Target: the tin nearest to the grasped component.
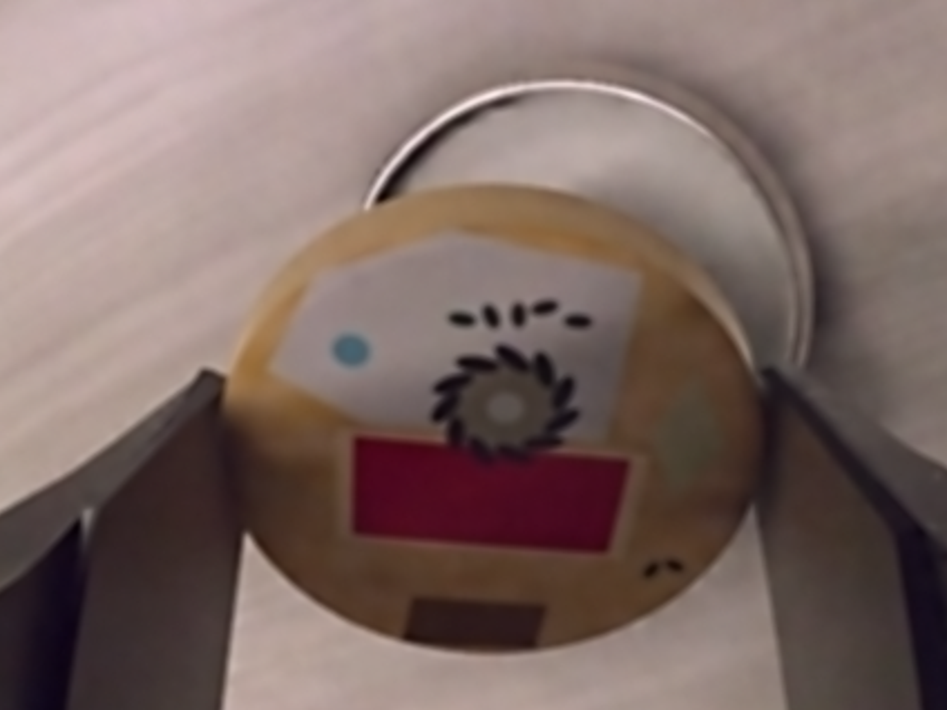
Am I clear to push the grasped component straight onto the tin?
No. Tilt the grasped component's back end 13° left and 14° up in the image, pivoting on its leading end. Move the grasped component 6.3 mm right and 11.2 mm up in the image. Then guide it straight on.

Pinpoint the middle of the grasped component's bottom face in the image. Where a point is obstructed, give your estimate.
[491, 427]

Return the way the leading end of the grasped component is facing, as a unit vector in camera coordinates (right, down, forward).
[0.02, -0.62, 0.78]

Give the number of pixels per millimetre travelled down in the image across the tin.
6.8

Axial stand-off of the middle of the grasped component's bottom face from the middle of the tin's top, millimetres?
16.8 mm

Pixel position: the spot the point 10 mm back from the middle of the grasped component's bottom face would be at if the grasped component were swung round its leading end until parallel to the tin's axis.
[472, 457]

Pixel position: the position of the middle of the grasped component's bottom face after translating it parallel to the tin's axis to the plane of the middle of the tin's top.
[519, 384]
